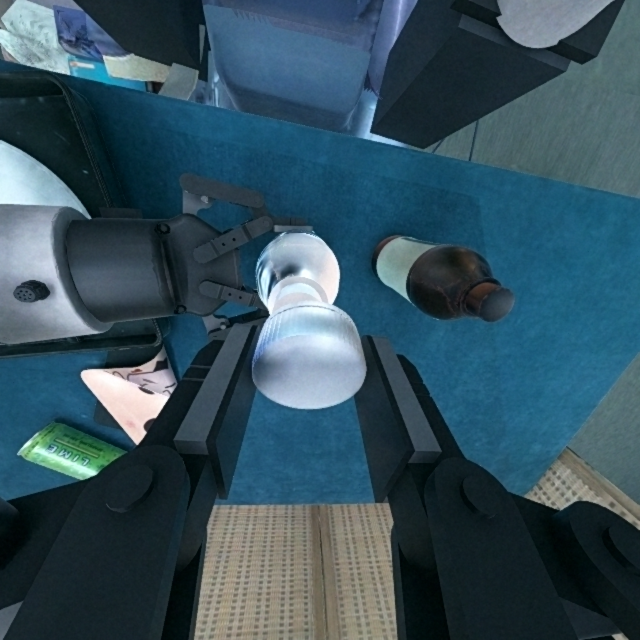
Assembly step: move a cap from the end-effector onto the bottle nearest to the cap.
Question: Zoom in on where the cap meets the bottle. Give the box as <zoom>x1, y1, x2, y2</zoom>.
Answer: <zoom>220, 190, 430, 400</zoom>
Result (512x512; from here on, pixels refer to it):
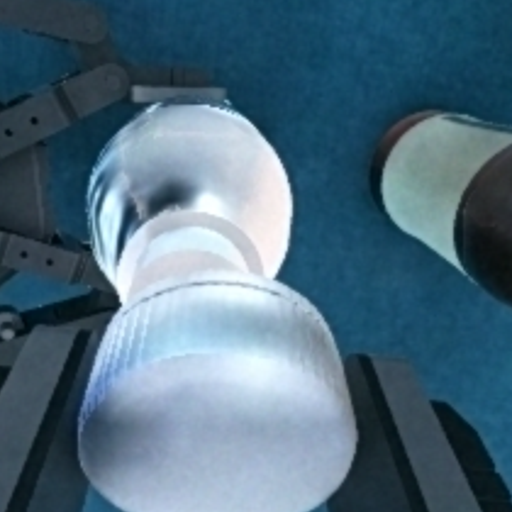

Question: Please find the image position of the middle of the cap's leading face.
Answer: (219, 363)

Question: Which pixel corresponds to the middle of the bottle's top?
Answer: (191, 312)

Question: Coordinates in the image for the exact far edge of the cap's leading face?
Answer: (223, 438)

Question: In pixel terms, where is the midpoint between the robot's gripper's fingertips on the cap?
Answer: (218, 429)

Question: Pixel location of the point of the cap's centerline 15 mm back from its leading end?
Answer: (217, 450)

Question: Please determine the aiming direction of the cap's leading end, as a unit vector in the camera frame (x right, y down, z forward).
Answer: [-0.02, -0.63, 0.78]

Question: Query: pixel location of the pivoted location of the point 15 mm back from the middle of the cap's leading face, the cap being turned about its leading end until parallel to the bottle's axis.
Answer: (225, 424)

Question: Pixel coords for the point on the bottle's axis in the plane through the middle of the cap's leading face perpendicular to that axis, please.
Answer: (192, 397)

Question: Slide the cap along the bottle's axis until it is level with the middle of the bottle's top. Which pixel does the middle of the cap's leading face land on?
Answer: (211, 285)

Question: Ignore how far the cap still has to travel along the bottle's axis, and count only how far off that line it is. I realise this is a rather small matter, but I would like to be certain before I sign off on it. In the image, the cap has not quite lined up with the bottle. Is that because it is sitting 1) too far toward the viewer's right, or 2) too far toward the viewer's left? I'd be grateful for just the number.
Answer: 1

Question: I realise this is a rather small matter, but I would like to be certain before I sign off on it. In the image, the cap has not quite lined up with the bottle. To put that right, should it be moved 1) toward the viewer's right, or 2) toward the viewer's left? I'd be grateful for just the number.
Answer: 2

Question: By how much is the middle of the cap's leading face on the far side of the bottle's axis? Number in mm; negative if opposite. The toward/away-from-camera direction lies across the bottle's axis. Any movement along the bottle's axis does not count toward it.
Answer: -5.2

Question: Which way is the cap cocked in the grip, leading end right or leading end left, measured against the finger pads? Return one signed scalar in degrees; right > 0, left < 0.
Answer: 0

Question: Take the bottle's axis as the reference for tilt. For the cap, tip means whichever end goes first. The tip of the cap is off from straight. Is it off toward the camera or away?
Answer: toward

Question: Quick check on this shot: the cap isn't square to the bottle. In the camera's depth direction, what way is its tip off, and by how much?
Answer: Toward the camera, 15°

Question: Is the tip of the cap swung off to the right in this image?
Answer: Yes.
